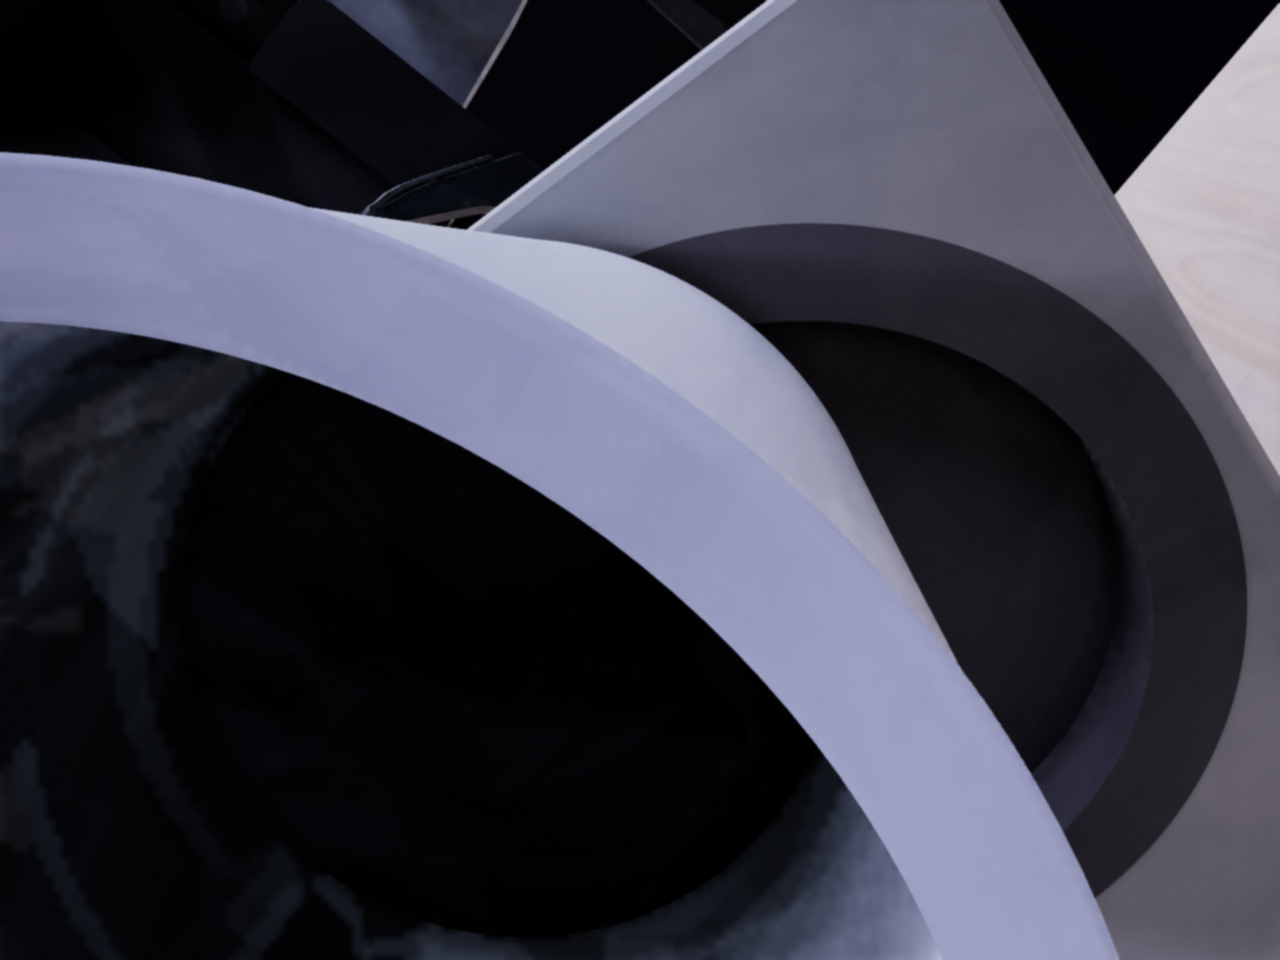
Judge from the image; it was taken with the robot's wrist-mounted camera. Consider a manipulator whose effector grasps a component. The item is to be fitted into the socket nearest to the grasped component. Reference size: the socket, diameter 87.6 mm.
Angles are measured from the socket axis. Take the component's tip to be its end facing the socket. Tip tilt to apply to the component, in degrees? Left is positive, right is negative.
+3°
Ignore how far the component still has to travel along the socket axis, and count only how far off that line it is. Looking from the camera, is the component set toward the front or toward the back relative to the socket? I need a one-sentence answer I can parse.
It is set toward the front.
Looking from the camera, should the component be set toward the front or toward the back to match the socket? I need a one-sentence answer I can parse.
It should be set toward the back.
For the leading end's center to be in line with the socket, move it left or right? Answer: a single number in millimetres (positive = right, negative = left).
33
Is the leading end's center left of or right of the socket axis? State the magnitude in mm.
left, 33 mm
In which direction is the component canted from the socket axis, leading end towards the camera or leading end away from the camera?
away
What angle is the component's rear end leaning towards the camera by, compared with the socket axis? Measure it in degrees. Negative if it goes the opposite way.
12
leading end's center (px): [518, 606]
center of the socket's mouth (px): [792, 660]
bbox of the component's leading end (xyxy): [172, 241, 882, 937]
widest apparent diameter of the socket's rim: 704 px
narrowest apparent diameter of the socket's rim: 611 px
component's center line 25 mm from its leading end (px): [467, 679]
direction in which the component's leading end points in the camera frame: [0.10, -0.18, 0.98]
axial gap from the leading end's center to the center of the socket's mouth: 11 mm
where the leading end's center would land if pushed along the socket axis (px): [532, 565]
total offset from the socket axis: 35 mm
